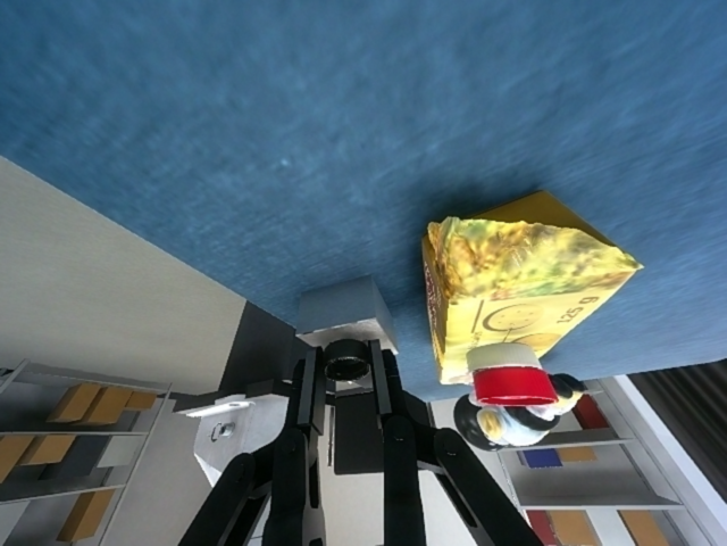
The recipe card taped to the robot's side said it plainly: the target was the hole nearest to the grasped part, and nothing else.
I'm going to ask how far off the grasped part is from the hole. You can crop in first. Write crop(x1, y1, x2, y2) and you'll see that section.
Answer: crop(300, 300, 420, 420)
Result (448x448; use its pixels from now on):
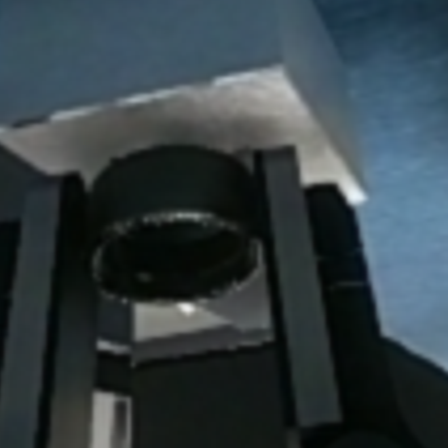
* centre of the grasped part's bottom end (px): (173, 189)
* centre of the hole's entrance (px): (185, 171)
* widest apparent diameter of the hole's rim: 164 px
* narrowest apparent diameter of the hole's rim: 61 px
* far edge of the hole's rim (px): (185, 199)
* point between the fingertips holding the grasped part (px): (173, 231)
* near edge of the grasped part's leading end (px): (171, 139)
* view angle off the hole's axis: 70°
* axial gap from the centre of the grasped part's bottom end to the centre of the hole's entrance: 6 mm
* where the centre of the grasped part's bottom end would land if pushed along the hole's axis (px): (172, 153)
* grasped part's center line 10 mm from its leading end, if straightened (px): (174, 256)
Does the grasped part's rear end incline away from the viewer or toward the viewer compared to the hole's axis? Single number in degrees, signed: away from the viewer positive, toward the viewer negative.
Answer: -12
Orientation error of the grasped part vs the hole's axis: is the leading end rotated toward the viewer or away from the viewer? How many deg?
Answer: 12° away
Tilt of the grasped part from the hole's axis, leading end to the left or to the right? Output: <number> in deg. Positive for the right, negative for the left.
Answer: 0
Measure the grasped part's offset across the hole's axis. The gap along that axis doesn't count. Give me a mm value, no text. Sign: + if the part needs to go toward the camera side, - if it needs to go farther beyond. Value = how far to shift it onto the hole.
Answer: -9
